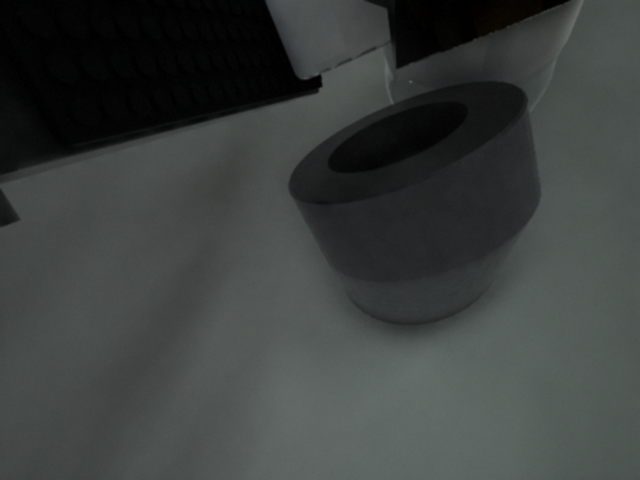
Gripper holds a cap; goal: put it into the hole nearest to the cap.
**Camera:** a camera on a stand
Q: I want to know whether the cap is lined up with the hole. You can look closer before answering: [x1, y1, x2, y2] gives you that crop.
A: [230, 0, 510, 280]
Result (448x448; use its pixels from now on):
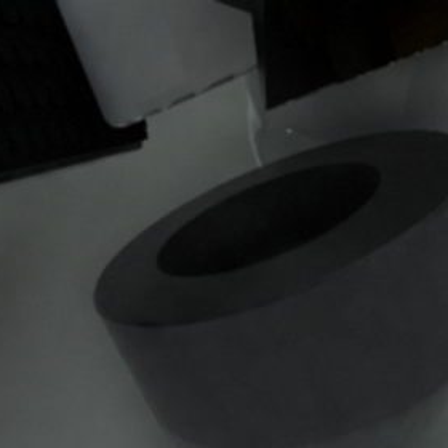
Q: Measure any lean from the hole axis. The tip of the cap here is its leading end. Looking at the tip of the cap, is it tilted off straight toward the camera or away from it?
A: Toward
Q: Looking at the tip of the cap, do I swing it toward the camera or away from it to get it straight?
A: Away
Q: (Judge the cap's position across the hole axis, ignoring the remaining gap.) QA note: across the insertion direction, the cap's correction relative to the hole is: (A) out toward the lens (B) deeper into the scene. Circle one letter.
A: B
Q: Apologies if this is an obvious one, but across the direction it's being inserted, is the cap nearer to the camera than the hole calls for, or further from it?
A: nearer
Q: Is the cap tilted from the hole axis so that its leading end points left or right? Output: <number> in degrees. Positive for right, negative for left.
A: -1.5
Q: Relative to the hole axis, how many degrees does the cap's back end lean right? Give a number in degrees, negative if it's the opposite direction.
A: 1.5
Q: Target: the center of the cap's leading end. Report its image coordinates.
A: (219, 83)
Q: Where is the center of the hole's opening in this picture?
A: (260, 216)
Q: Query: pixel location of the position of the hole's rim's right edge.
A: (376, 168)
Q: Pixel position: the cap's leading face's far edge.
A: (217, 81)
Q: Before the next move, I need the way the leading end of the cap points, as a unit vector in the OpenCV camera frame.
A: [0.38, 0.83, 0.40]
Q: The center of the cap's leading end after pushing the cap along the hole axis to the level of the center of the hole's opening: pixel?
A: (266, 220)
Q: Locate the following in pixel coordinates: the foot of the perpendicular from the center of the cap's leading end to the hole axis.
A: (213, 83)
